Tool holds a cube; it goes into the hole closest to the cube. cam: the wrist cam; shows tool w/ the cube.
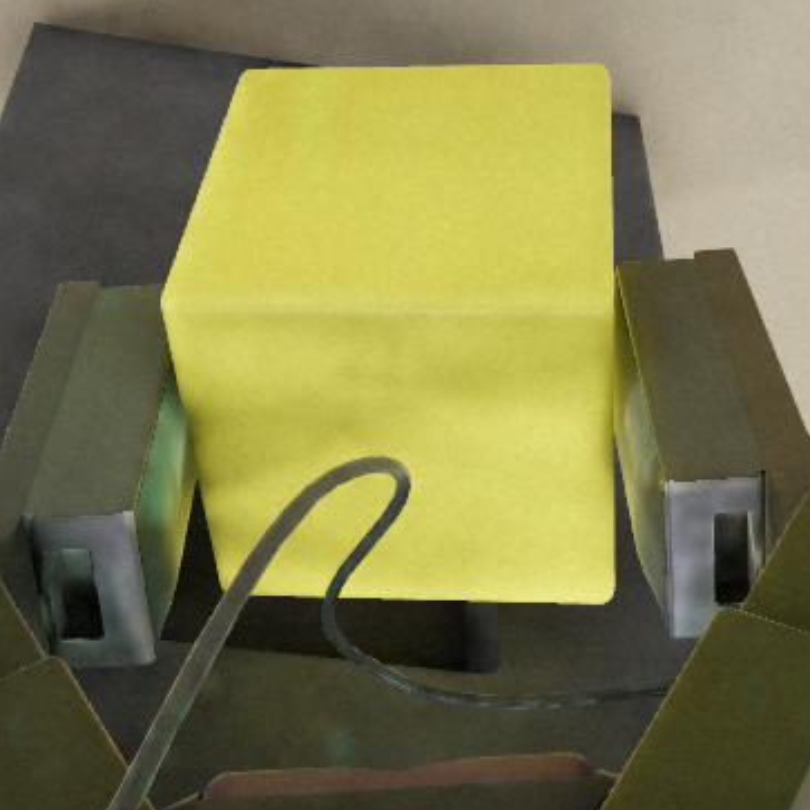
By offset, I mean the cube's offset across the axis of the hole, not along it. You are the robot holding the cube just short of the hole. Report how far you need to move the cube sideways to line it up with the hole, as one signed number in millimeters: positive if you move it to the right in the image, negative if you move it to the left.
-16 mm
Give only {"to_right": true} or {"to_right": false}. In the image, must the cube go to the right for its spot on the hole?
{"to_right": false}
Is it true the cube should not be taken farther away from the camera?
Yes
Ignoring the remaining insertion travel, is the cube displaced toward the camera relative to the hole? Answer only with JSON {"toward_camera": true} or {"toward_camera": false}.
{"toward_camera": false}
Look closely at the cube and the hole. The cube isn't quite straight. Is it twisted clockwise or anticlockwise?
clockwise
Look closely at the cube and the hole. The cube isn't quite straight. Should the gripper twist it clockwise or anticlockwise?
anticlockwise
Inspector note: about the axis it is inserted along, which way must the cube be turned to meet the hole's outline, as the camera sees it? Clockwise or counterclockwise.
counterclockwise
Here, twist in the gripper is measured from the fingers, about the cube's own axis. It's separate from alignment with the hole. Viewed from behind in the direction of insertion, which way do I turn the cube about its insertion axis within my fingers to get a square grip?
Anticlockwise
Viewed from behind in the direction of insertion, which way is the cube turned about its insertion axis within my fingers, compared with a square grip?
Clockwise
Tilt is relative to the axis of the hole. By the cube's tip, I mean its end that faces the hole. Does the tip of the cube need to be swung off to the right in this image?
No.
